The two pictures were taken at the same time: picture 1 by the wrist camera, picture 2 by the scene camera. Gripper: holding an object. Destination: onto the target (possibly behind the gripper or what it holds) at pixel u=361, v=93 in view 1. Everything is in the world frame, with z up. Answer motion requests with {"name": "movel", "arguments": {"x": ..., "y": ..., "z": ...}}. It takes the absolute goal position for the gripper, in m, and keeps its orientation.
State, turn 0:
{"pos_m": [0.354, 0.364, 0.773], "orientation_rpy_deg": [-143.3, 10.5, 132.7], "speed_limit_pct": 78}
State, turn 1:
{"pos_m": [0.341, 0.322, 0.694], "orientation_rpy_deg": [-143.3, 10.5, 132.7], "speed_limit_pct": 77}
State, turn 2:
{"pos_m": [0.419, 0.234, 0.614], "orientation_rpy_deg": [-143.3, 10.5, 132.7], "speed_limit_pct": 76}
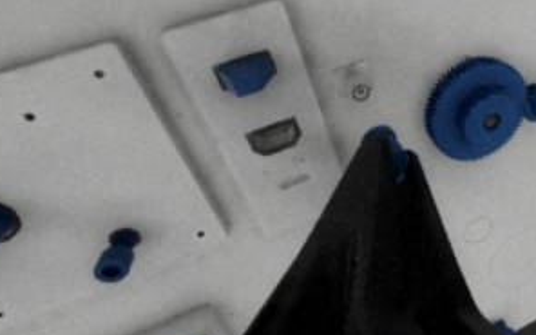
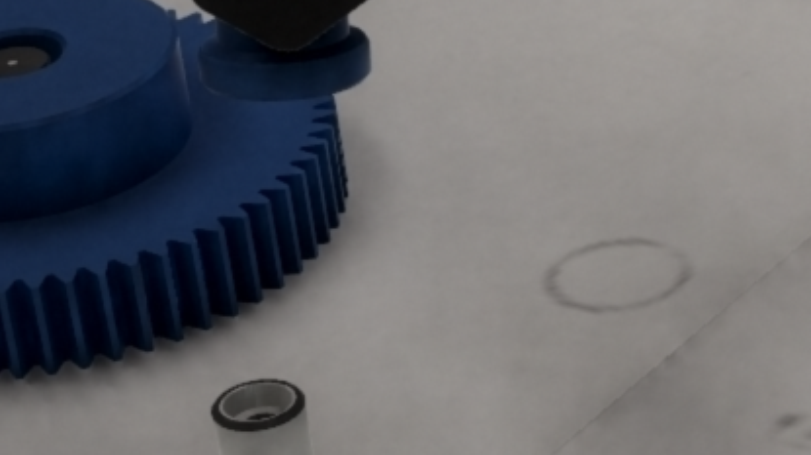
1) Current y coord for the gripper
0.234
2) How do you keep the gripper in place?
{"name": "movel", "arguments": {"x": 0.419, "y": 0.234, "z": 0.614}}
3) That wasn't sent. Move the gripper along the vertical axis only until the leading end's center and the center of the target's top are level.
{"name": "movel", "arguments": {"x": 0.419, "y": 0.234, "z": 0.585}}
